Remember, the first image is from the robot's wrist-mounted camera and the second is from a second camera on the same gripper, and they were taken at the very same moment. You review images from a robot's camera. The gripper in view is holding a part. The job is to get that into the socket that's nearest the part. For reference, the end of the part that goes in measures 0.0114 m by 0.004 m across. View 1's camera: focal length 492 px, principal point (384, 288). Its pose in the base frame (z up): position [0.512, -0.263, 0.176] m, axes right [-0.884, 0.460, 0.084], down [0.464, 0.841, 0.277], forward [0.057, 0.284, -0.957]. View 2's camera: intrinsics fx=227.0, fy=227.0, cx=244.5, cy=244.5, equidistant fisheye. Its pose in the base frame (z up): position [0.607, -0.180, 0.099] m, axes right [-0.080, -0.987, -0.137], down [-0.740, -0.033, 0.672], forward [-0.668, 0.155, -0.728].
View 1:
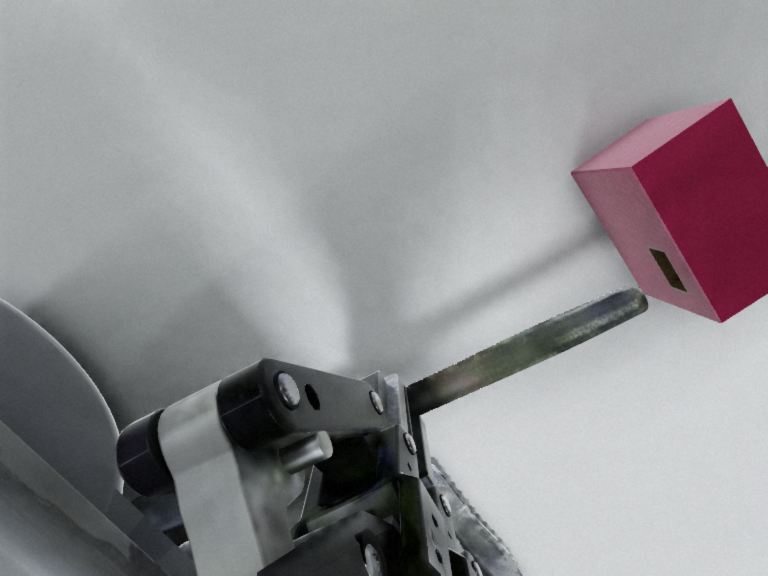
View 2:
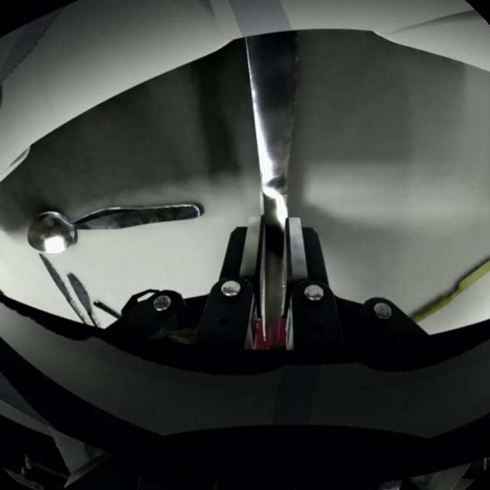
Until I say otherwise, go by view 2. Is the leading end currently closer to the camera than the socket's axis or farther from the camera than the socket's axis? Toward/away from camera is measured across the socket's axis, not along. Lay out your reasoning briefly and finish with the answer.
View 2: leading end at (271, 343), socket at (277, 350)
View 1: leading end at (642, 295), socket at (667, 269)
Let g be the gap along the axis, d the offset away from view 2's camera, and s the offset to the right in view 2
s ≈ -3.4 mm
In view 2 it looks 6.8 mm out along the axis: 0.38 g + 0.93 d + 0.02 s = 6.8
In view 1 it looks 10.5 mm out along the axis: 0.94 g + 0.33 d - 0.08 s = 10.5
Solving: g = 9.7 mm, d = 3.4 mm
=> Farther

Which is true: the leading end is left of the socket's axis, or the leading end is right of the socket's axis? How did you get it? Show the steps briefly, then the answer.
Leading end at (271, 343), socket at (277, 350)
Gap along the axis ≈ 9.6 mm
Pushed straight in, it lands at (272, 347)
Its miss has a component of 4.3 px left
Scale that way ≈ 1.3 px/mm
Offset = 4.3 / 1.3 = 3.3 mm
=> Left

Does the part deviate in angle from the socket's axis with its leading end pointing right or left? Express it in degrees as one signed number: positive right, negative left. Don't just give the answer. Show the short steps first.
Leading end at (271, 343)
50 mm back along its center line: (272, 302)
If it were straight, that would be at (260, 308)
The difference has a component of 13.3 px right
At about 1.76 px/mm, that's 13.3 / 1.76 = 7.6 mm
Its rear end leans asin(7.6 / 50) = 9° that way, so its leading end points left
=> -9

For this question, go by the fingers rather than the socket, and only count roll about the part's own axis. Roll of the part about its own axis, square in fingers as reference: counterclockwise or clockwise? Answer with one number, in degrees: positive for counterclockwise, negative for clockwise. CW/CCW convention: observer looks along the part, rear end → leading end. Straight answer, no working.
30

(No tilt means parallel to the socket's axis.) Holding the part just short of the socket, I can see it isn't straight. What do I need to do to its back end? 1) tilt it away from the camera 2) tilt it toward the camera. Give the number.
2

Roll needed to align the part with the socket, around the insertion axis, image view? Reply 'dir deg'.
cw 26

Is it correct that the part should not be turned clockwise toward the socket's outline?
No
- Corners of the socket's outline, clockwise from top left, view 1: (648, 247), (663, 251), (688, 292), (671, 287)
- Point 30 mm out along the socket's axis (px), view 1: (586, 323)
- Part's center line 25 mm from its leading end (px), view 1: (570, 328)
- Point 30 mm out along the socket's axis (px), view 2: (273, 334)
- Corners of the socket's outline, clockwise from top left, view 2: (267, 346), (287, 344), (288, 354), (267, 356)
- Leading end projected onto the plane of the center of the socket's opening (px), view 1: (668, 278)

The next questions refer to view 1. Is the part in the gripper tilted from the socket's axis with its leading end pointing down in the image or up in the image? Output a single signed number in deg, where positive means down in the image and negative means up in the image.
9

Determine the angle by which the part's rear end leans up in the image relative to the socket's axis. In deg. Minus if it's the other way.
9

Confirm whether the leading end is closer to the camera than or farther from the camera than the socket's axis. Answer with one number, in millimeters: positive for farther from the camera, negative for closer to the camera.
4.2

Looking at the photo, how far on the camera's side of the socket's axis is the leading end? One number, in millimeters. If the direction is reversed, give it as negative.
-4.2
